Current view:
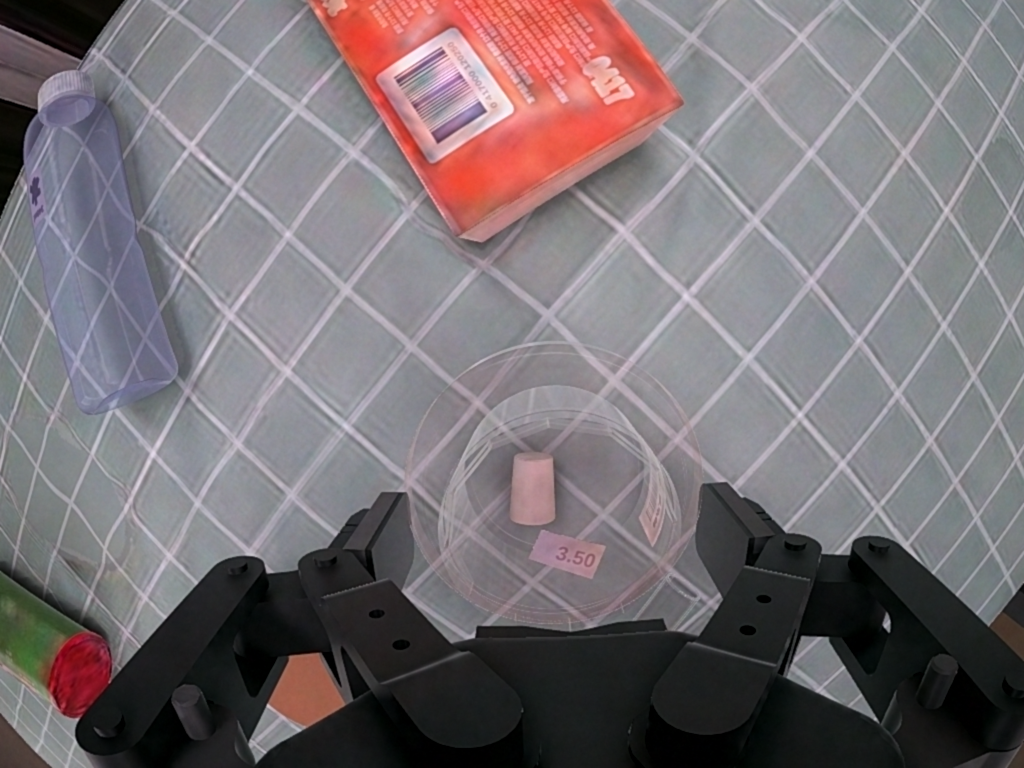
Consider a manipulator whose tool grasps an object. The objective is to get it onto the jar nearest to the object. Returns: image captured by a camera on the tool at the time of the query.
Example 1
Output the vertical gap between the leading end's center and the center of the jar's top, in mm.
10
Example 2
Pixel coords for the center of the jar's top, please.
[560, 538]
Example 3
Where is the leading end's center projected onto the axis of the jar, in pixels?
[562, 553]
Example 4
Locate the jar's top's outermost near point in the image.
[548, 423]
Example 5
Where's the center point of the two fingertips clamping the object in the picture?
[555, 516]
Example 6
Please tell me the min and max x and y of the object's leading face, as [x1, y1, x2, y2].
[411, 340, 693, 607]
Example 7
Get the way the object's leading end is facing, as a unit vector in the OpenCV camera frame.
[0.04, -0.16, 0.99]
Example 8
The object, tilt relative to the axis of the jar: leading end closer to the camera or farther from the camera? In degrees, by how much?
0 degrees
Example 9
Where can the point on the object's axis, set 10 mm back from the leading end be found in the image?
[555, 499]
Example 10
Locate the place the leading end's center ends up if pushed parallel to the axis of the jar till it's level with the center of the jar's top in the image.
[552, 474]
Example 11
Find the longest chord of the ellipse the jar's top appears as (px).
232
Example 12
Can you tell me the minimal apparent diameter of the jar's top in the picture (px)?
205
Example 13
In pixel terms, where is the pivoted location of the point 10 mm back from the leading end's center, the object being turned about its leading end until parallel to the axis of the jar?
[555, 499]
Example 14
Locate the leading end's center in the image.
[554, 486]
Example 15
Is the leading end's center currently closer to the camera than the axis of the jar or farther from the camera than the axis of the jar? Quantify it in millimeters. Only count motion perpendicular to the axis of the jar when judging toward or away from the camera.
22 mm closer
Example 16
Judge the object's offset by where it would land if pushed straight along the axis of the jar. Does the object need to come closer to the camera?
No.
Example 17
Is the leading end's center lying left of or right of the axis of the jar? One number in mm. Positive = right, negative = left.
0
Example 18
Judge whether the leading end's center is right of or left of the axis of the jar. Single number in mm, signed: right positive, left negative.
0
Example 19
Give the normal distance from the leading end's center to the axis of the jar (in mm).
22
